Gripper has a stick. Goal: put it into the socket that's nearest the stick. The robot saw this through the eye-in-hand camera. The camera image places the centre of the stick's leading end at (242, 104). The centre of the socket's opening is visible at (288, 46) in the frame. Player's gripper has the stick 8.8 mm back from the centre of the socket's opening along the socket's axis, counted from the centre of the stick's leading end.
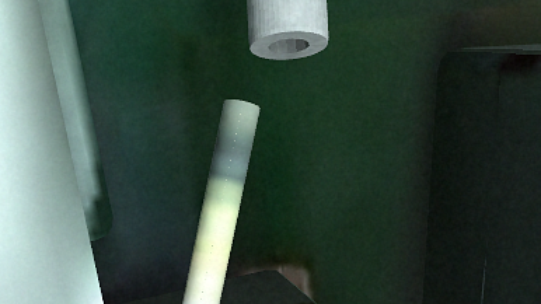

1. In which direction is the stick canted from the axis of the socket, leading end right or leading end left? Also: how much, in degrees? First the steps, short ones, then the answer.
Leading end at (242, 104)
20 mm back along its center line: (211, 254)
If it were straight, that would be at (249, 257)
The difference has a component of 38.6 px left
At about 7.62 px/mm, that's 38.6 / 7.62 = 5.1 mm
Its tail end leans asin(5.1 / 20) = 15° that way, so its leading end points right
Final answer: Right, 15°

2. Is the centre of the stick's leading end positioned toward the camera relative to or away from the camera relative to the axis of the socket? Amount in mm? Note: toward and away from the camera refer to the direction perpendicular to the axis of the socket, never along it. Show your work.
Leading end at (242, 104), socket at (288, 46)
Gap along the axis ≈ 8.8 mm
Pushed straight in, it lands at (238, 38)
Its miss has a component of 11.8 px toward the camera
Scale that way ≈ 2.72 px/mm
Offset = 11.8 / 2.72 = 4.3 mm
Final answer: Toward, 4.3 mm

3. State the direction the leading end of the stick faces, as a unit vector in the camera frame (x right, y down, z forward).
[0.20, -0.98, -0.03]
